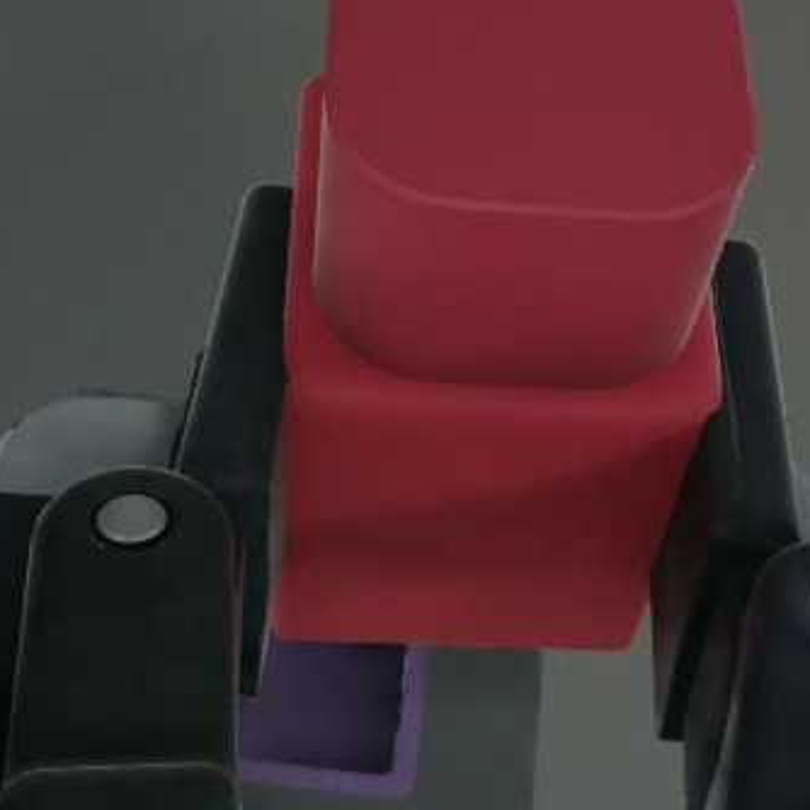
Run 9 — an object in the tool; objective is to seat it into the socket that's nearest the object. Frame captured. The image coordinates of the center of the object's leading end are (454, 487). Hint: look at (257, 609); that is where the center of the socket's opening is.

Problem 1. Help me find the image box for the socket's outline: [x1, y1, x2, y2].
[66, 457, 427, 776]

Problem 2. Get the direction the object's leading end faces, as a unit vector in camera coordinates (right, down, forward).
[-0.13, 0.60, 0.79]

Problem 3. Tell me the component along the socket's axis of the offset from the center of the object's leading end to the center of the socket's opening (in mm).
33 mm

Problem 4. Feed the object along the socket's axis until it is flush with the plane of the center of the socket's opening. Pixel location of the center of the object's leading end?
(426, 639)

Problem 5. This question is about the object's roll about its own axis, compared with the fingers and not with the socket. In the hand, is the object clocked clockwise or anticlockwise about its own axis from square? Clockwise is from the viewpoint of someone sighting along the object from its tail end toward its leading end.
anticlockwise

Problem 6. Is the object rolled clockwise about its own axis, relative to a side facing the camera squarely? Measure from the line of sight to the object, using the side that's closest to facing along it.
no

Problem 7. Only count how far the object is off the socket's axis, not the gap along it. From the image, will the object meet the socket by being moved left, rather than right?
Yes

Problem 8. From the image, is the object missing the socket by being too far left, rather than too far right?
No

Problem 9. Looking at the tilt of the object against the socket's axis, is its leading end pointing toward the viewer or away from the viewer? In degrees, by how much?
0°

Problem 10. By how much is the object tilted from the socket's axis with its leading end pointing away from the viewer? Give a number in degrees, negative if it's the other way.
0

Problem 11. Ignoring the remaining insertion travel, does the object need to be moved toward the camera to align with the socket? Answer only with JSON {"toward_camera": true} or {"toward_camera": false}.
{"toward_camera": false}

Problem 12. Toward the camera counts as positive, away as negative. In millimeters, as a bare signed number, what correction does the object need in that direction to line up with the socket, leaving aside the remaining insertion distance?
-2

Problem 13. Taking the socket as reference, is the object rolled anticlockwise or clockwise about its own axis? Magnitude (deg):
anticlockwise, 5°

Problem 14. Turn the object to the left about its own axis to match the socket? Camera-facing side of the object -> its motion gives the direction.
yes

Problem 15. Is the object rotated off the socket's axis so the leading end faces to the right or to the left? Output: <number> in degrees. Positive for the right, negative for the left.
-1

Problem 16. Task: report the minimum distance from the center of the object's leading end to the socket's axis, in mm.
18 mm
